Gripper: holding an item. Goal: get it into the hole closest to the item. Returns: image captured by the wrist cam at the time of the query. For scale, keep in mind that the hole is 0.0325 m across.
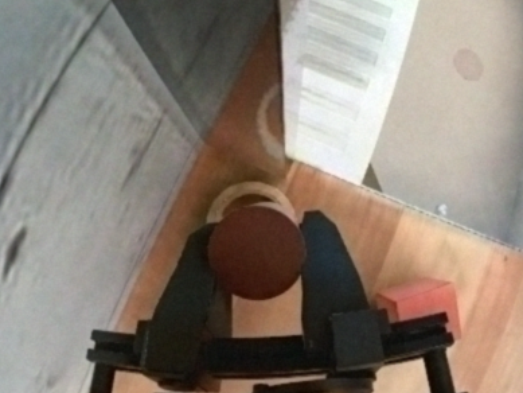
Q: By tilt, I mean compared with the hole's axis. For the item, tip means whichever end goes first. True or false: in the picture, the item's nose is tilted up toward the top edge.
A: True

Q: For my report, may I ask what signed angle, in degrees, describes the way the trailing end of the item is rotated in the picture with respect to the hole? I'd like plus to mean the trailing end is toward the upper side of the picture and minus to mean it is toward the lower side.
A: -6°

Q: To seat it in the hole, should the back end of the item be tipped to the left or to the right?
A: right

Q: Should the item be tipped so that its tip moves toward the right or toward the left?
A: Its tip should move toward the left.

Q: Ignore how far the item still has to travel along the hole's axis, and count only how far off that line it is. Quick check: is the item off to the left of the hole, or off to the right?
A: It's off to the right.

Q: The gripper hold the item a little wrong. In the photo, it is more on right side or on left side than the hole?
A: Right side

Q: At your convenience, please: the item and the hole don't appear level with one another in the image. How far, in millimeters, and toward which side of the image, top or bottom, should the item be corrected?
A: Toward the top, 3.6 mm
